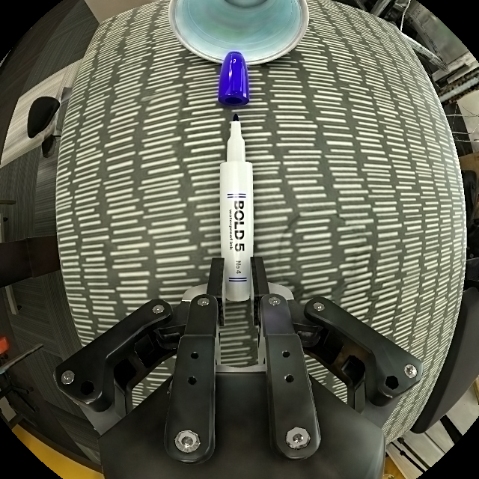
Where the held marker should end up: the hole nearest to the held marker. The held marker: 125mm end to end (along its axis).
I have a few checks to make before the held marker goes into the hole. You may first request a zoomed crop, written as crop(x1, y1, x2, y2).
crop(190, 80, 290, 180)
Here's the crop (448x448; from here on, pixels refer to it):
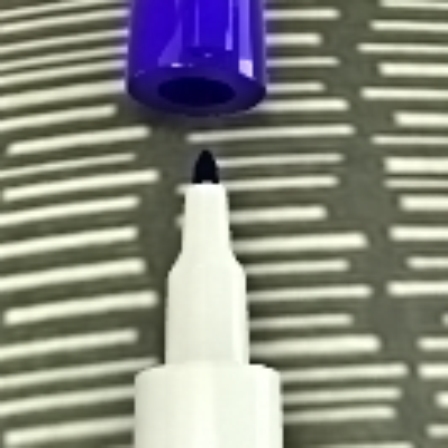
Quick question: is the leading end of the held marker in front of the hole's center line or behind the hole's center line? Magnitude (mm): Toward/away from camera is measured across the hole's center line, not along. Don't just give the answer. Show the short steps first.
Leading end at (205, 149), hole at (196, 91)
Gap along the axis ≈ 13.2 mm
Pushed straight in, it lands at (206, 81)
Its miss has a component of 10.0 px toward the viewer
Scale that way ≈ 3.21 px/mm
Offset = 10.0 / 3.21 = 3.1 mm
Answer: In front, 3.1 mm
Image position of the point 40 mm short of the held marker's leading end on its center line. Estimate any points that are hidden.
(208, 387)
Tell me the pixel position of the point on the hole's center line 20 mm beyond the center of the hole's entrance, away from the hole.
(195, 194)
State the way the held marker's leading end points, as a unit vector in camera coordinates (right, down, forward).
[-0.01, -1.00, -0.06]
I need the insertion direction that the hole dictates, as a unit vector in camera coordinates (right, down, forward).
[0.00, -0.99, -0.10]
